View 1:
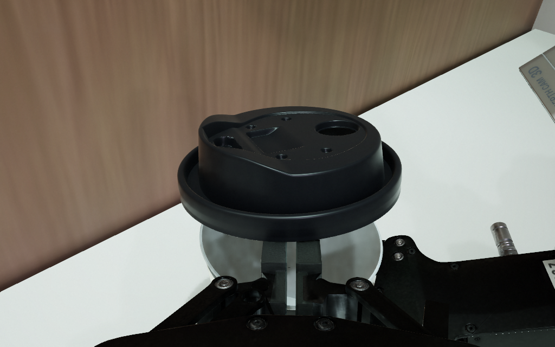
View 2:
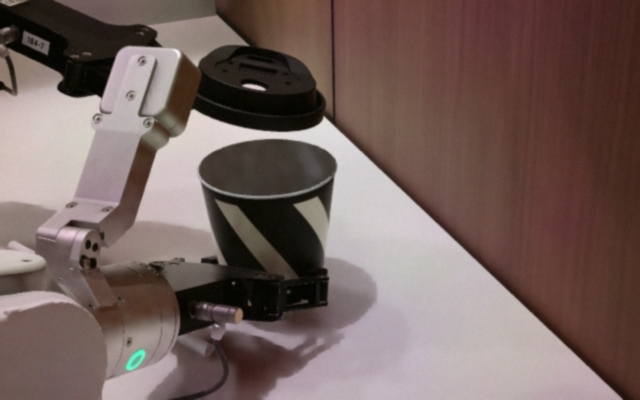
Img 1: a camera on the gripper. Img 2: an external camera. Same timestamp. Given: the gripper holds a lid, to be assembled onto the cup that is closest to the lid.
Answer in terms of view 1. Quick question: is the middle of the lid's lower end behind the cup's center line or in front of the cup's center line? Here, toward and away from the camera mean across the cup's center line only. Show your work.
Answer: View 1: bottom at (289, 180), cup at (291, 232)
View 2: bottom at (252, 102), cup at (267, 166)
Let g be the gap along the axis, d the offset away from view 1's camera, and s the offset to the right in view 1
s ≈ -3.6 mm
In view 1 it looks 21.1 mm out along the axis: 0.72 g + 0.69 d + 0.01 s = 21.1
In view 2 it looks 39.4 mm out along the axis: 0.91 g - 0.22 d - 0.35 s = 39.4
Solving: g = 39.4 mm, d = -10.5 mm
Answer: In front

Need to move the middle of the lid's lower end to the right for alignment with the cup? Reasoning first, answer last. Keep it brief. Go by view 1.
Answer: Bottom at (289, 180), cup at (291, 232)
Gap along the axis ≈ 39.4 mm
Pushed straight on, it lands at (282, 247)
Its miss has a component of 7.7 px to the left
Scale that way ≈ 2.12 px/mm
Offset = 7.7 / 2.12 = 3.6 mm
Answer: Yes

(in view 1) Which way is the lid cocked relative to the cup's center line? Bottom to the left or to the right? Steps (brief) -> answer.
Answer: Bottom at (289, 180)
20 mm back along its center line: (287, 135)
If it were straight, that would be at (293, 139)
The difference has a component of 6.6 px to the left
At about 2.56 px/mm, that's 6.6 / 2.56 = 2.6 mm
Its rear end leans asin(2.6 / 20) = 7° that way, so its bottom points to the right
Answer: Right

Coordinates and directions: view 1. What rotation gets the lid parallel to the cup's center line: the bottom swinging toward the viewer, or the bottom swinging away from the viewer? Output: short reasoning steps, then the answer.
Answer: Bottom at (289, 180)
20 mm back along its center line: (287, 135)
If it were straight, that would be at (293, 139)
The difference has a component of 4.8 px away from the viewer
At about 1.37 px/mm, that's 4.8 / 1.37 = 3.5 mm
Its rear end leans asin(3.5 / 20) = 10° that way, so its bottom points toward the viewer
Answer: Away
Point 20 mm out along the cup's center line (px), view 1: (295, 200)
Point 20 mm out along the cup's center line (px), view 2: (265, 136)
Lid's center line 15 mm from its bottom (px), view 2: (256, 80)
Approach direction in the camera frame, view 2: [0.02, 0.90, 0.44]
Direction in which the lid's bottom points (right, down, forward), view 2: [-0.19, 0.89, 0.41]
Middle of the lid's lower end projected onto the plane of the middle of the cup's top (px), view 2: (255, 161)

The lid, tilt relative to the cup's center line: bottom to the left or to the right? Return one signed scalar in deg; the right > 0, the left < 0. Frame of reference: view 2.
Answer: -13
